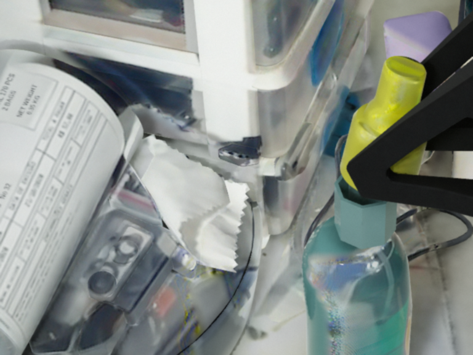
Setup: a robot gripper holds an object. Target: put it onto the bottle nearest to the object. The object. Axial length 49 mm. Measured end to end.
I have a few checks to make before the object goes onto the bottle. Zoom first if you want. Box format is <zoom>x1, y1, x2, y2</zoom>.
<zoom>213, 0, 473, 260</zoom>
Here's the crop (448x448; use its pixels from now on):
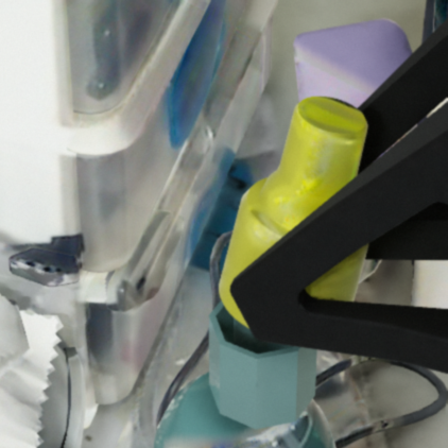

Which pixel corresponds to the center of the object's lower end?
[283, 304]

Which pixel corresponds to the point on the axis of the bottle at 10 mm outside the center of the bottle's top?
[263, 287]

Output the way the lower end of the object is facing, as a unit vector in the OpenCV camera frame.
[-0.15, 0.79, 0.59]

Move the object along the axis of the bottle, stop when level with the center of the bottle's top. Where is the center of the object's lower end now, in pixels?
[283, 315]

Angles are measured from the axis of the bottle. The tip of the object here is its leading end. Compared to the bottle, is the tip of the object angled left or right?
Left.

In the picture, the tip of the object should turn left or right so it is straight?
right

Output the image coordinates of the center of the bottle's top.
[263, 320]

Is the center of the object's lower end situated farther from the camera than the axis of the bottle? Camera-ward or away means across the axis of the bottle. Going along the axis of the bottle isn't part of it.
yes

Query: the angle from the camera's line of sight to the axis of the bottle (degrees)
45

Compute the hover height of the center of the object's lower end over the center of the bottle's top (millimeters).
3

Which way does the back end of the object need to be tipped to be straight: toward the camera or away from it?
The back end needs to be tipped toward the camera.

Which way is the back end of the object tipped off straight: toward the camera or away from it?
The back end is tipped away from the camera.

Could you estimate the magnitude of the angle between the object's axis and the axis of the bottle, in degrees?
14
